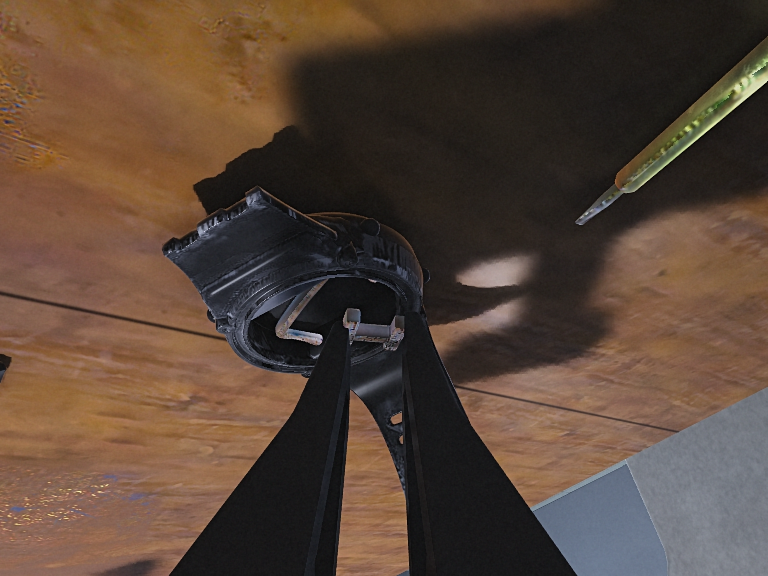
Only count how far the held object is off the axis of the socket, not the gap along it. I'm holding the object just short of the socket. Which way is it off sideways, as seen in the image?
Right.
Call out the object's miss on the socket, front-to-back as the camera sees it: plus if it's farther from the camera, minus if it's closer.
-0.9 mm
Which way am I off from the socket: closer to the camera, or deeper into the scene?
Closer to the camera.
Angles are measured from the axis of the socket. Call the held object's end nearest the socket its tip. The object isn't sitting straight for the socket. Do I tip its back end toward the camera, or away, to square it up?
Toward
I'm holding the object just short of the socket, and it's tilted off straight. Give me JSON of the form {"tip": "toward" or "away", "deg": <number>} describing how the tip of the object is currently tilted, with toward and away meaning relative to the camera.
{"tip": "toward", "deg": 4}
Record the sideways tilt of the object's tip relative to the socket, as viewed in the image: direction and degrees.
Right, 13°
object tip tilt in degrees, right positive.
13
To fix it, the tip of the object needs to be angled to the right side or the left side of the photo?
It needs to be angled to the left side.
